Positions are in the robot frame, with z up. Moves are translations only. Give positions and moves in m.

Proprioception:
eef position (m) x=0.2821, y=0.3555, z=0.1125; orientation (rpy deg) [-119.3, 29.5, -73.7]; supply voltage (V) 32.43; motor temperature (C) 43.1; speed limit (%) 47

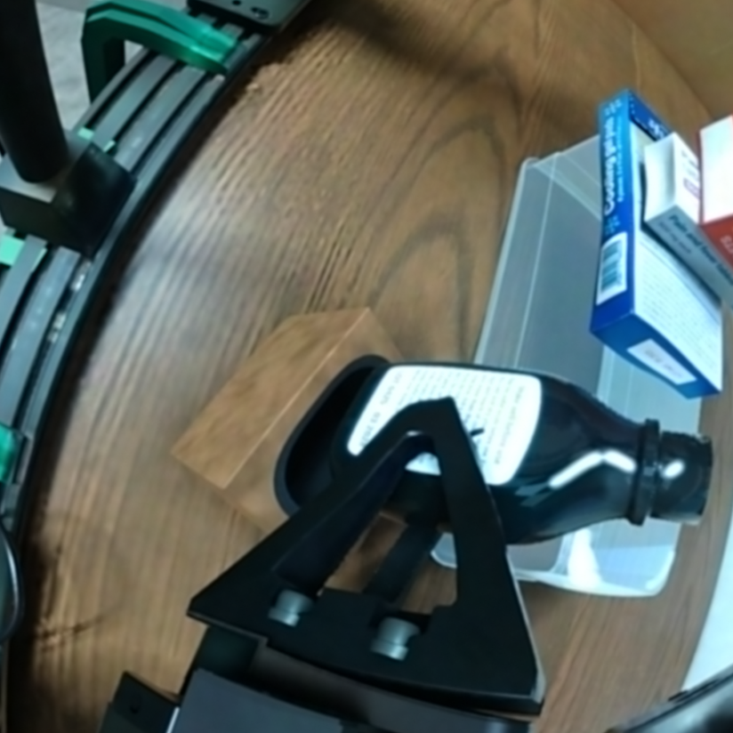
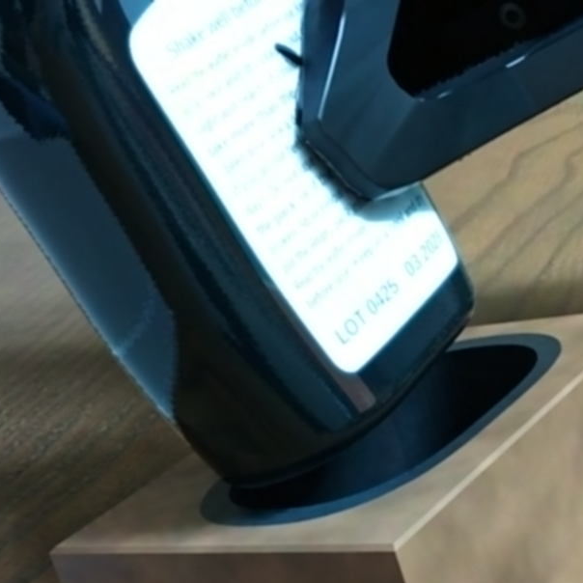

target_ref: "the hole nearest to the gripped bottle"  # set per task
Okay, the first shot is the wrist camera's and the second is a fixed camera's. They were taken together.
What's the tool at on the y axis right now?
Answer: 0.3555 m
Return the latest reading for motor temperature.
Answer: 43.1 C
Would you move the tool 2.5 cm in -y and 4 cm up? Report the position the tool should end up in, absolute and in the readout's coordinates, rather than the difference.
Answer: x=0.2821, y=0.3305, z=0.1525
